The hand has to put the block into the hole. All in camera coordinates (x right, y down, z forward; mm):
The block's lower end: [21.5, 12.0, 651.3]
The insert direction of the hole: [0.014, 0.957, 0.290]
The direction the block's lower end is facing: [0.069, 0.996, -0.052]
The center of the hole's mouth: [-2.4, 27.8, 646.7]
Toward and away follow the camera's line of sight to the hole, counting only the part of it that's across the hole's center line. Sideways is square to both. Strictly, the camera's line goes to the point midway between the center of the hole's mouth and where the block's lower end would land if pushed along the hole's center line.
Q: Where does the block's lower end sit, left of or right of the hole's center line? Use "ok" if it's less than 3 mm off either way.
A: right
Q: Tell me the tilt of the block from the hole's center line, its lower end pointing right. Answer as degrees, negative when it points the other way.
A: 3
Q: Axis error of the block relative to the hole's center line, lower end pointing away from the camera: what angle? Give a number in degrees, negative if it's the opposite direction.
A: -20
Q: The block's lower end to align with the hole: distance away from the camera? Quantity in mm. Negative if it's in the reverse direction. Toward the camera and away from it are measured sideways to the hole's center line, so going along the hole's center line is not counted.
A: -9
